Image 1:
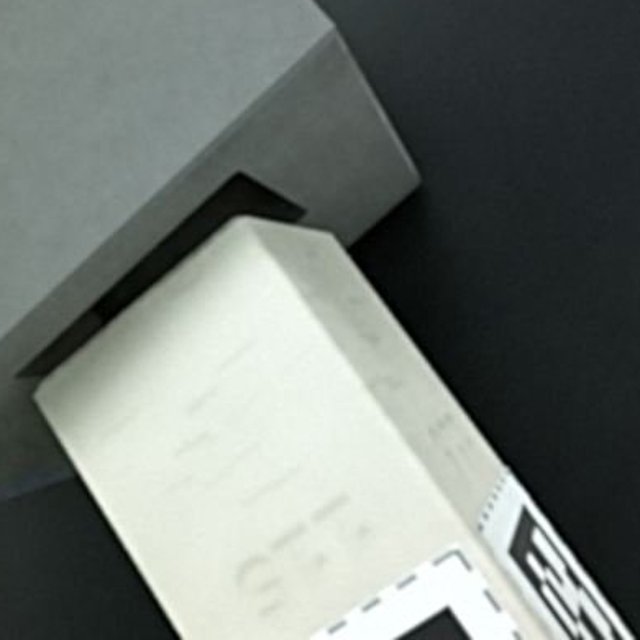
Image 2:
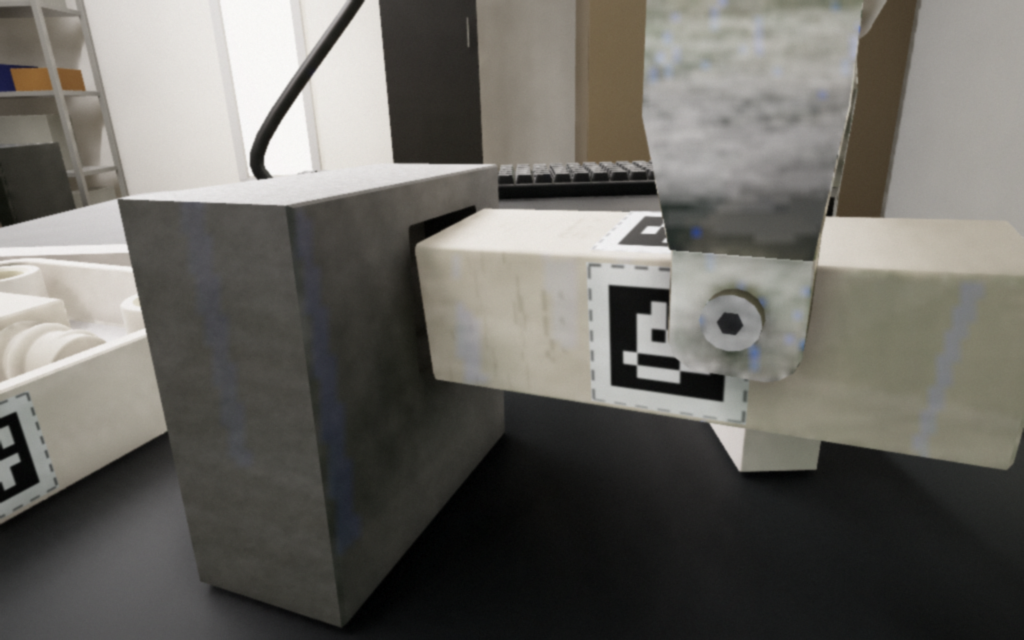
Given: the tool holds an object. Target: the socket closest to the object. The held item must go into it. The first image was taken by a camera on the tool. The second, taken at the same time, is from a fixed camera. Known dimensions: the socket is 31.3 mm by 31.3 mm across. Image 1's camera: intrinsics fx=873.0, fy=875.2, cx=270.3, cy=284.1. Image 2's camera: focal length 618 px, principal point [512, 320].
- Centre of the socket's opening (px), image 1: [178, 285]
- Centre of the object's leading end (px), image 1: [193, 303]
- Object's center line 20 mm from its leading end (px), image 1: [292, 448]
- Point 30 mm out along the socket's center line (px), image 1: [345, 495]
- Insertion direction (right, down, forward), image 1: [-0.62, -0.76, 0.20]
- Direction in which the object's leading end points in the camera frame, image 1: [-0.57, -0.80, 0.21]
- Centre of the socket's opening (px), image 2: [449, 284]
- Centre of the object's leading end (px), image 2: [458, 290]
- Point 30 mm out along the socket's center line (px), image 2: [578, 295]
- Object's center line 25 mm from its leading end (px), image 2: [563, 299]
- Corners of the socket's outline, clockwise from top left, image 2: [408, 226], [475, 204], [480, 328], [419, 374]
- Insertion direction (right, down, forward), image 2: [-0.93, -0.10, 0.36]
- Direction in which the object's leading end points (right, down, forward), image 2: [-0.90, -0.10, 0.42]
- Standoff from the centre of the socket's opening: 2.5 mm
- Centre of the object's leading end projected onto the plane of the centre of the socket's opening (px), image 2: [448, 289]
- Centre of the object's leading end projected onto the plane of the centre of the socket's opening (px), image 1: [180, 286]
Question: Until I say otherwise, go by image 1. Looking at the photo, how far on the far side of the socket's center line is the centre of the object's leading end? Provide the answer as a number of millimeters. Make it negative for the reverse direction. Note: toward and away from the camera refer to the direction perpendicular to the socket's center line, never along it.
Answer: 1.1
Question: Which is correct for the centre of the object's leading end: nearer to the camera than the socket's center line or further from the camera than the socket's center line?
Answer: Further
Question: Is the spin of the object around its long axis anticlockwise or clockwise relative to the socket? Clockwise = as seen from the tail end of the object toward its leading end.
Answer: Anticlockwise
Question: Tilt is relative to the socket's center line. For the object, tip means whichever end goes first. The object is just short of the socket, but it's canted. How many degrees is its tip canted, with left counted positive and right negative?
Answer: -4°
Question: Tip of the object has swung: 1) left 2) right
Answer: 2
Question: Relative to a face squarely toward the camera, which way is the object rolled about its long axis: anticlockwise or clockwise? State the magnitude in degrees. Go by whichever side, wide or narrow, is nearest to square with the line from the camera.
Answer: 21° anticlockwise
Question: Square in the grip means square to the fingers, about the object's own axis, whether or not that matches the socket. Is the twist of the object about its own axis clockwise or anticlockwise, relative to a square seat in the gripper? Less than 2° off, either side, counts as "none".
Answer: Anticlockwise
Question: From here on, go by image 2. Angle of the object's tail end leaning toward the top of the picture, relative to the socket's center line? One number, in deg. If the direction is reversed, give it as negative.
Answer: 0
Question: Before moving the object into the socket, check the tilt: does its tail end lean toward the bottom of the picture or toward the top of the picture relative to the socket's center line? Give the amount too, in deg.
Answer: 0°
